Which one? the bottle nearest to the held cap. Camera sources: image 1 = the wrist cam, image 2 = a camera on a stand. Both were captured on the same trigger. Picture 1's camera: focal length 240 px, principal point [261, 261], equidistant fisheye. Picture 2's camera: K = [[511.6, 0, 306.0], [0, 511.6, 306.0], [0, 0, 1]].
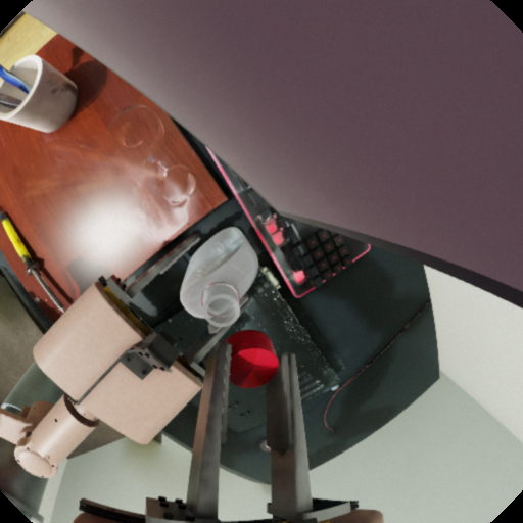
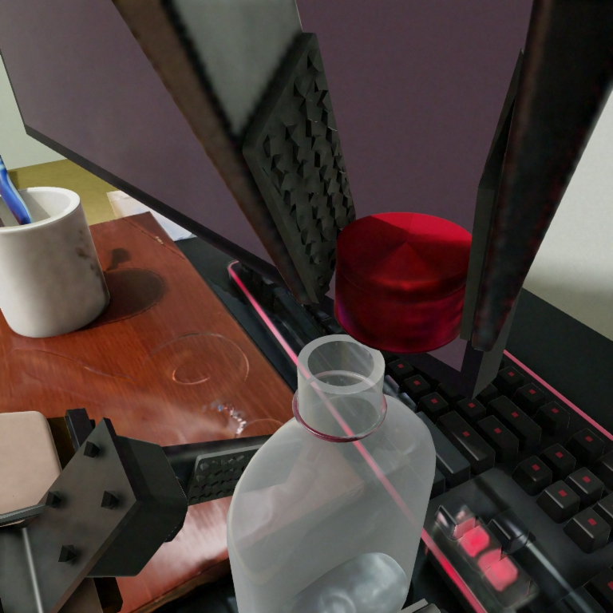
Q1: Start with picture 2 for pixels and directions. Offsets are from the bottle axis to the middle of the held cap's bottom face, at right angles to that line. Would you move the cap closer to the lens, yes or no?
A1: No
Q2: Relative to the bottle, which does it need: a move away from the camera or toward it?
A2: away
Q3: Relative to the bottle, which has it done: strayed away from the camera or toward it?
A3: toward
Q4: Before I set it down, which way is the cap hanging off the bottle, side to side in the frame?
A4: Right
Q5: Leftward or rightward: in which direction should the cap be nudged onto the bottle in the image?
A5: Leftward
